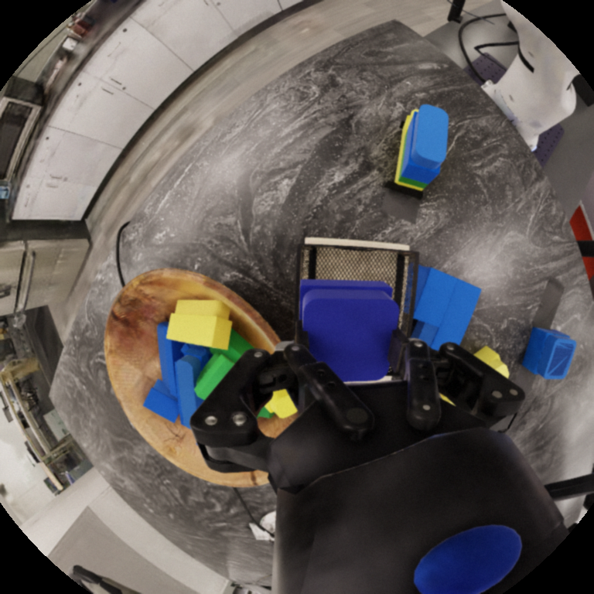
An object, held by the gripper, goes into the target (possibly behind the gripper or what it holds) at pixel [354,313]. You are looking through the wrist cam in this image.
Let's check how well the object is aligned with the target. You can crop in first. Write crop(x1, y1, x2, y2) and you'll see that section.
crop(220, 190, 460, 430)
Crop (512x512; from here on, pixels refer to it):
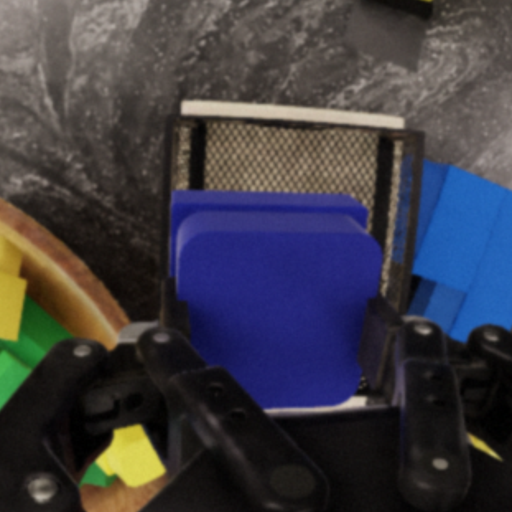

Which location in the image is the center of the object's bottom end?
x=257, y=277

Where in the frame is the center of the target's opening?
x=286, y=262

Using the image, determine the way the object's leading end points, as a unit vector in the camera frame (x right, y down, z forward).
[0.01, -0.31, 0.95]

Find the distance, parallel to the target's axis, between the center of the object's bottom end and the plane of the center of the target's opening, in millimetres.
Hard to tell from nearly end-on: roughly 0 to 20 mm. A side view would settle it.

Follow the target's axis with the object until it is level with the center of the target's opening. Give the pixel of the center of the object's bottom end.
x=259, y=268

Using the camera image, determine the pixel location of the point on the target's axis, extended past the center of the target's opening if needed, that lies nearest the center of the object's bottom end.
x=286, y=271

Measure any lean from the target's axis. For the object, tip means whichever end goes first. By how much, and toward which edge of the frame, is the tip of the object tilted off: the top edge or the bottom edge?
9° toward the top edge

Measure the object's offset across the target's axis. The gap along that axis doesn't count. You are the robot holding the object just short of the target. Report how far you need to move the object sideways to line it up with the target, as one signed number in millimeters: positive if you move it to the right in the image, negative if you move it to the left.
+10.3 mm

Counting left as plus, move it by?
-10.3 mm

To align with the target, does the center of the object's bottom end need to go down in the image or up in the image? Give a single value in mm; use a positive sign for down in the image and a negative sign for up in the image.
-2.8

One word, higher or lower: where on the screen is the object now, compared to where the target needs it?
lower

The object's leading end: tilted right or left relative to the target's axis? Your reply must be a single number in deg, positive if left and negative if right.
12

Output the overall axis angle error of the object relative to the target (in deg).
15°
